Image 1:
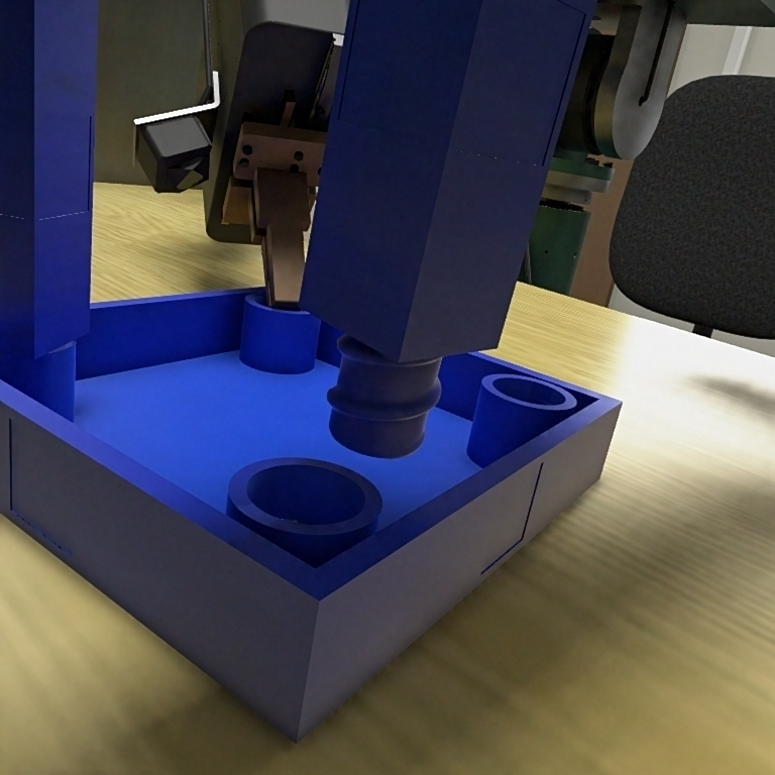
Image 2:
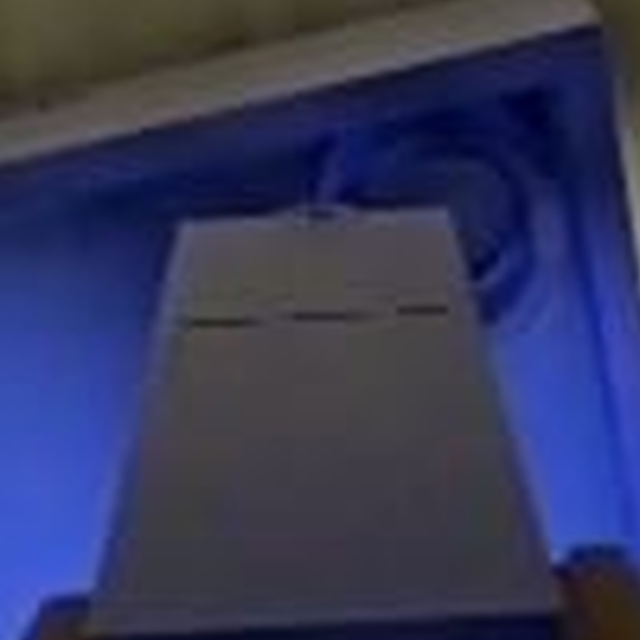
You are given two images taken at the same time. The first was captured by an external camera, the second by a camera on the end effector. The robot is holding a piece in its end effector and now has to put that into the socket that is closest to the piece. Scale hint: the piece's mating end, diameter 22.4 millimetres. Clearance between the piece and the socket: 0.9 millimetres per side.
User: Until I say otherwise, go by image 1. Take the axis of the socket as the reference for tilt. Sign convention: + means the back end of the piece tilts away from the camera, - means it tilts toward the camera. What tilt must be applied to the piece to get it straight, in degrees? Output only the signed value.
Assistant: +2.3
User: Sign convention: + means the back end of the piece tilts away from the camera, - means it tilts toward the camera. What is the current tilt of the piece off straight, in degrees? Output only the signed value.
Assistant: -2.3
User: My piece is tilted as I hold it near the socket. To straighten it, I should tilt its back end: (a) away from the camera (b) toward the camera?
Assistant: a
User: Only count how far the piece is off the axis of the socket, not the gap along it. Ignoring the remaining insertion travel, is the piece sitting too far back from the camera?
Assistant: Yes.
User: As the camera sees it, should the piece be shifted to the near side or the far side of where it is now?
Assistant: the near side
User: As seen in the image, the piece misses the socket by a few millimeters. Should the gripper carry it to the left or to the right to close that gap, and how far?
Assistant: To the left, 12 mm
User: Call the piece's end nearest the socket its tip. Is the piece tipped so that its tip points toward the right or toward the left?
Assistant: Its tip points toward the left.
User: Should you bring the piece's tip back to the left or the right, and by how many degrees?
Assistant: The right, 2.5°
